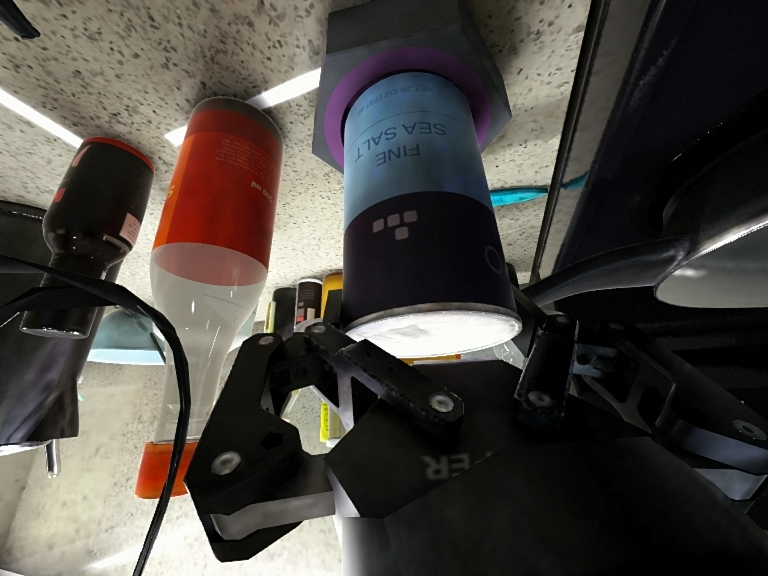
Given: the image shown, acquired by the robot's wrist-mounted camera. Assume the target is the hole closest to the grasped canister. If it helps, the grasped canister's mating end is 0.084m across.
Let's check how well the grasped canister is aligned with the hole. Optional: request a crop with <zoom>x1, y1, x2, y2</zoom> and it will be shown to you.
<zoom>190, 0, 630, 440</zoom>
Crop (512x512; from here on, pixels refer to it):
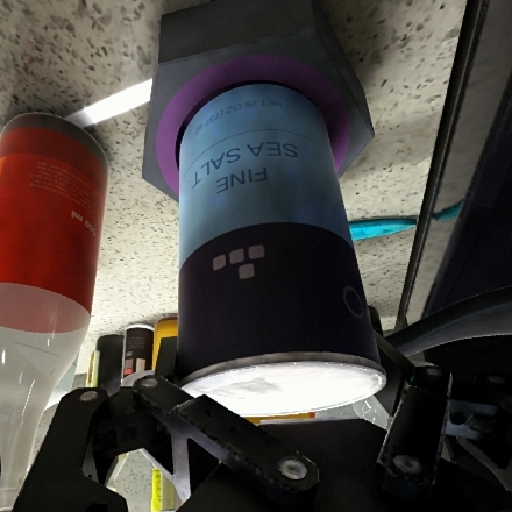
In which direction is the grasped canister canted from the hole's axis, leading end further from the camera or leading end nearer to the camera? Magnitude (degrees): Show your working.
If it were straight, the grasped canister would be seen about 43° from end-on
It's seen about 41° from end-on
Its back end leans 43 - 41 = 2° nearer to the camera, so its leading end points further from the camera
Answer: Further, 2°
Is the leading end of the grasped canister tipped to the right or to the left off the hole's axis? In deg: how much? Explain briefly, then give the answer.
Leading end at (253, 160)
50 mm back along its center line: (261, 230)
If it were straight, that would be at (258, 232)
The difference has a component of 2.9 px to the right
At about 1.93 px/mm, that's 2.9 / 1.93 = 1.5 mm
Its back end leans asin(1.5 / 50) = 2° that way, so its leading end points to the left
Answer: Left, 2°
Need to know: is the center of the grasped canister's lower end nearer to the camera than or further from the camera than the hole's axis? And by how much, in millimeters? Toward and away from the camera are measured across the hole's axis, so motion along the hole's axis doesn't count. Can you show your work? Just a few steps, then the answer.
Leading end at (253, 160), hole at (251, 158)
Gap along the axis ≈ 4.1 mm
Pushed straight in, it lands at (252, 155)
Its miss has a component of 2.8 px nearer to the camera
Scale that way ≈ 1.42 px/mm
Offset = 2.8 / 1.42 = 2.0 mm
Answer: Nearer, 2.0 mm
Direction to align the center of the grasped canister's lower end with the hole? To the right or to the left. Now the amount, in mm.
Left, 0.9 mm
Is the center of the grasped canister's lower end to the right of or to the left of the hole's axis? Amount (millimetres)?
Right, 0.9 mm
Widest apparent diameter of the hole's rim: 156 px
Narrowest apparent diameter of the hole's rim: 129 px
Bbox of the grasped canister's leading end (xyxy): [180, 83, 328, 213]
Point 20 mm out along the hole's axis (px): (253, 185)
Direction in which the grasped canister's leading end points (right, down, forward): [-0.05, -0.92, 0.40]
